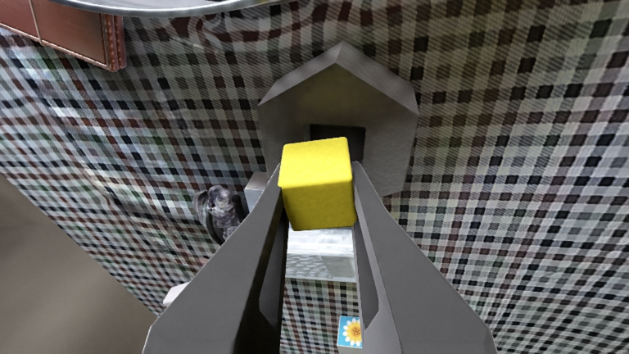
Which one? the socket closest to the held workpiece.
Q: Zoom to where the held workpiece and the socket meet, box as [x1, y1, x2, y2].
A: [220, 50, 410, 240]
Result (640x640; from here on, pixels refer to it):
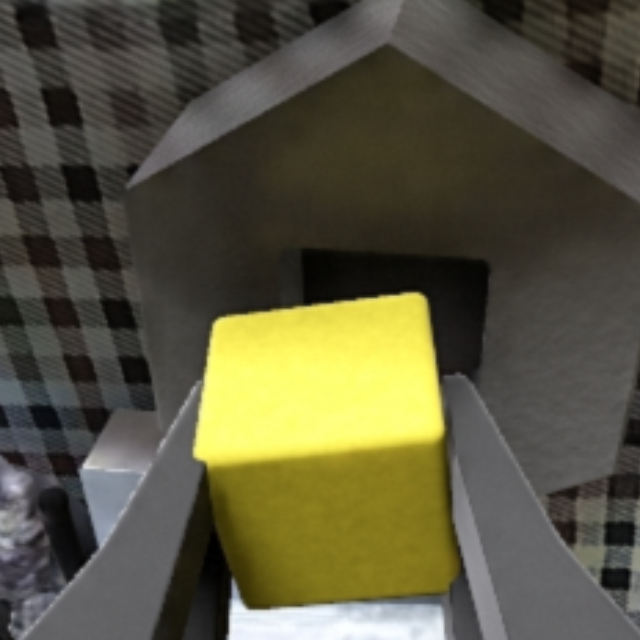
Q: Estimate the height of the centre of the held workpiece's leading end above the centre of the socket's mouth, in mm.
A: 18.3 mm
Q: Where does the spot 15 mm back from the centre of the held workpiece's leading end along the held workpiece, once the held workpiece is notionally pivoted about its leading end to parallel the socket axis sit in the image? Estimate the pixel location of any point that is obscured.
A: (314, 455)
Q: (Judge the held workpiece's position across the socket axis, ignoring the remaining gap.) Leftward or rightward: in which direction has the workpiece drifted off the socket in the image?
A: Leftward
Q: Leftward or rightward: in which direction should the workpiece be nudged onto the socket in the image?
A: Rightward
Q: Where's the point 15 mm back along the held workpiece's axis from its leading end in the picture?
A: (333, 460)
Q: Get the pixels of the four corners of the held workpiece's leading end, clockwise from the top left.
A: (211, 313), (426, 286), (444, 446), (255, 467)
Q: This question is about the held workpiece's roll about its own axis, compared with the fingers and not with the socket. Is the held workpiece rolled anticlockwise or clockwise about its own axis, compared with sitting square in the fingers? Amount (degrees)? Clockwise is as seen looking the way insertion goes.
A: anticlockwise, 8 degrees
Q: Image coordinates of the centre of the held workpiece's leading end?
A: (334, 383)
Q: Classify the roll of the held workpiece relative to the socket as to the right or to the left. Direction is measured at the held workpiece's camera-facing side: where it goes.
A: left
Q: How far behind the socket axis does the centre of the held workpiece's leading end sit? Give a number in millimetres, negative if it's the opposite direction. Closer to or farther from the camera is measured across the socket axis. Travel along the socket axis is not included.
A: -4.0
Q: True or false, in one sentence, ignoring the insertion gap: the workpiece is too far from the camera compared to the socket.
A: False, it is not too far from the camera.
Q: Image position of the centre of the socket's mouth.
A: (381, 342)
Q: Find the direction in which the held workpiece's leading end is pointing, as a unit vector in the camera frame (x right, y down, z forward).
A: [0.02, -0.66, 0.75]
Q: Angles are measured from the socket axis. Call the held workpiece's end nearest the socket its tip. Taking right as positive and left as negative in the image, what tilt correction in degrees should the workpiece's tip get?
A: 9°
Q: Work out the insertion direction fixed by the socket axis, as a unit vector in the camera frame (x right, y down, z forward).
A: [0.18, -0.62, 0.77]
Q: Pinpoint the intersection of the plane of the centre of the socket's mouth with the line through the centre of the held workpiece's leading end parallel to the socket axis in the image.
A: (354, 312)
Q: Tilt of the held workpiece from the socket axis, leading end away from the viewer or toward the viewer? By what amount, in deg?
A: toward, 1 degree
